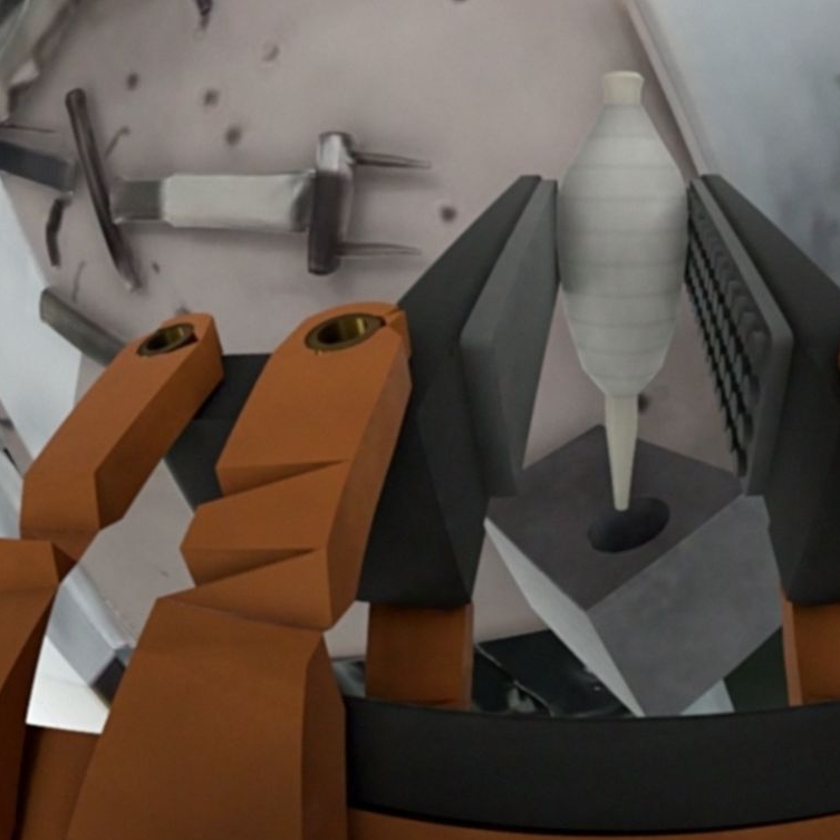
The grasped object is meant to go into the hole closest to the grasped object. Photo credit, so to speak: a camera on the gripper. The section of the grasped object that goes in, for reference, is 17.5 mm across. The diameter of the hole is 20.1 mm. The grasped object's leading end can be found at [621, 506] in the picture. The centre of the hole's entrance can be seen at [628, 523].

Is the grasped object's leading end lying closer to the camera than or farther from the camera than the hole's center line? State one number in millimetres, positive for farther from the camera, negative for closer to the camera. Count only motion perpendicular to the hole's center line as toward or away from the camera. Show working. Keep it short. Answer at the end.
Leading end at [621, 506], hole at [628, 523]
Gap along the axis ≈ 4.4 mm
Pushed straight in, it lands at [627, 521]
Its miss has a component of 2.0 px farther from the camera
Scale that way ≈ 2.38 px/mm
Offset = 2.0 / 2.38 = 0.8 mm
Final answer: +0.8
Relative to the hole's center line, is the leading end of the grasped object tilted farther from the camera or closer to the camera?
farther
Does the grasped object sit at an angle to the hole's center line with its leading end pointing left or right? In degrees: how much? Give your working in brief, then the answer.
Leading end at [621, 506]
50 mm back along its center line: [622, 285]
If it were straight, that would be at [536, 299]
The difference has a component of 84.3 px right
At about 5.19 px/mm, that's 84.3 / 5.19 = 16.2 mm
Its tail end leans asin(16.2 / 50) = 19° that way, so its leading end points left
Final answer: 19° left
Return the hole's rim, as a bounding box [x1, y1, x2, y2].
[587, 497, 670, 552]
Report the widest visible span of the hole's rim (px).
88
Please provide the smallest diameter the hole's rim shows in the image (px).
48
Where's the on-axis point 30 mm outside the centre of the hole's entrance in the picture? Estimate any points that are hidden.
[580, 410]
